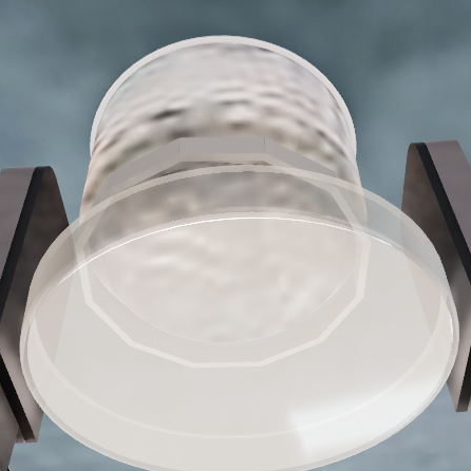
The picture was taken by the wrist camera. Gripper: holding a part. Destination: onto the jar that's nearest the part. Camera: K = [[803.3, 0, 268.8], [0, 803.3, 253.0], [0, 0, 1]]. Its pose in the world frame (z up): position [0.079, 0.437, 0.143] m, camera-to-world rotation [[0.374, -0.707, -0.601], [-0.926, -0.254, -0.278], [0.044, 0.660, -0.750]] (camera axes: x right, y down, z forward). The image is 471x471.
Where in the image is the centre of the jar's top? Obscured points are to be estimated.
x=224, y=272
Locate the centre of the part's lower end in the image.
x=241, y=326
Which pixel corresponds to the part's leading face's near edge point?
x=241, y=164
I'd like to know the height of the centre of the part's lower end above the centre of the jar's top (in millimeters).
26 mm
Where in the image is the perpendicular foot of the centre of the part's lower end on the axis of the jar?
x=225, y=388
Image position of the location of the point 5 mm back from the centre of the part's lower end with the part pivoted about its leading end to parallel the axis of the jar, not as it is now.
x=241, y=353
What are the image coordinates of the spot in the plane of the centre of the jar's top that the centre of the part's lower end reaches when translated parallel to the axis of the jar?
x=238, y=212
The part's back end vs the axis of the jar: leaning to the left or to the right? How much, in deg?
right, 1°
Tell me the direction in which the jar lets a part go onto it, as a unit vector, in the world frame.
[0.00, 0.00, -1.00]
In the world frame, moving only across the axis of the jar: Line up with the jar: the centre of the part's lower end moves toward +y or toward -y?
-y
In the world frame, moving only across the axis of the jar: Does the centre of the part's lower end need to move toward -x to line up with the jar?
yes
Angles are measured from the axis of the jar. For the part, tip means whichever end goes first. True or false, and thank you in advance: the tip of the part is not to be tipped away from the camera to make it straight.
False
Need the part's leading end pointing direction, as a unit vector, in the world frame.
[0.05, 0.04, -1.00]
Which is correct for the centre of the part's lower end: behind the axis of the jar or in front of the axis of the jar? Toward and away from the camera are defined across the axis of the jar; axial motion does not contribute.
in front
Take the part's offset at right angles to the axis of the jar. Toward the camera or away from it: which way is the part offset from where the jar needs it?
Toward
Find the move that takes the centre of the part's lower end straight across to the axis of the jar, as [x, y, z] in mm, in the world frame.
[-13.6, -2.5, 0.0]
